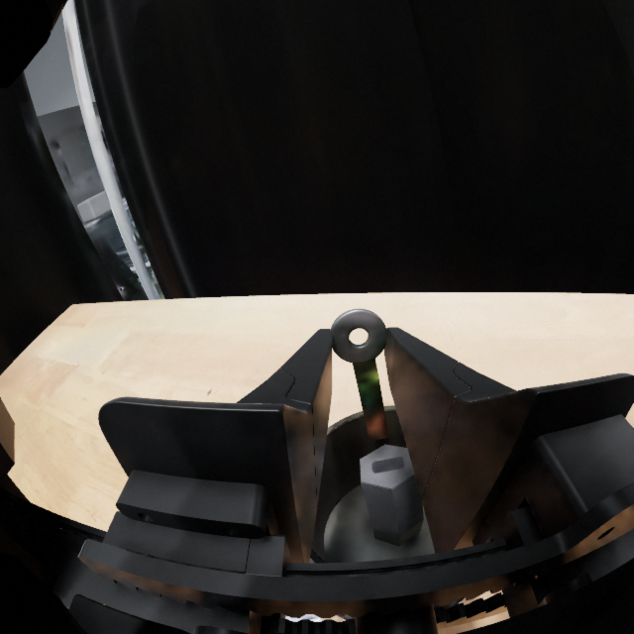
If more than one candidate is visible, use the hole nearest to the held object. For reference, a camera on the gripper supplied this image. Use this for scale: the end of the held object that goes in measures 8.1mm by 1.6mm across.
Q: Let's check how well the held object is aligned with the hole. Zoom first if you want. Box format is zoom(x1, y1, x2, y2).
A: zoom(320, 370, 460, 510)
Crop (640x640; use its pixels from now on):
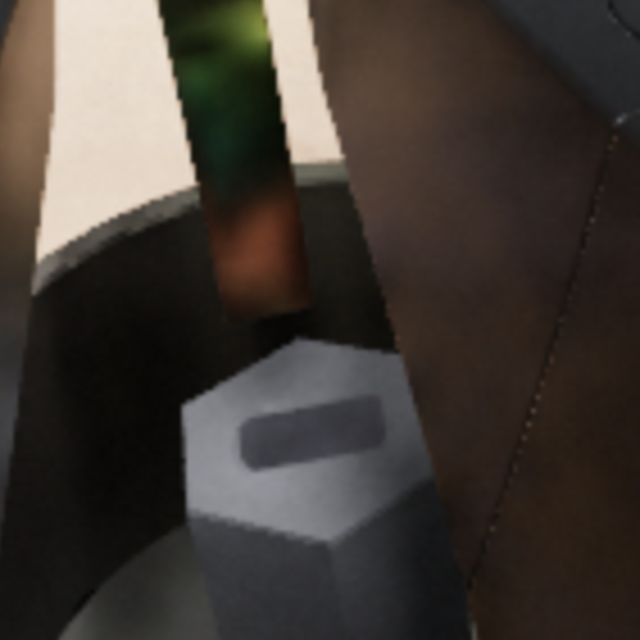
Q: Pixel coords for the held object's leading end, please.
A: [270, 314]
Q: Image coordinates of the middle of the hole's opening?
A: [313, 432]
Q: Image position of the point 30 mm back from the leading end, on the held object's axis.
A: [214, 29]
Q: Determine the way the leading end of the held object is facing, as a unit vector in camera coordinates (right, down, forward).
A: [0.24, 0.92, 0.30]
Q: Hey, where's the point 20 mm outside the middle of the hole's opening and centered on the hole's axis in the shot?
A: [282, 270]
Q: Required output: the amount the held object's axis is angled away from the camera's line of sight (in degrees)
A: 49°
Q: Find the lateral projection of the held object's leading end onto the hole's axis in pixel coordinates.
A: [293, 328]
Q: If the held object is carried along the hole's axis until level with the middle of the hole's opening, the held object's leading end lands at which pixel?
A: [291, 418]
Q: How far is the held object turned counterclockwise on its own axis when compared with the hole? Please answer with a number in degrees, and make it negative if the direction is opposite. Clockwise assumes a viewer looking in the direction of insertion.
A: 4
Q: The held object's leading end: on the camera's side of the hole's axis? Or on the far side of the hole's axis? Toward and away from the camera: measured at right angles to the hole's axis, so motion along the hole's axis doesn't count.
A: Far side
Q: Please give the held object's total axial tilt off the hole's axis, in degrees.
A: 1°
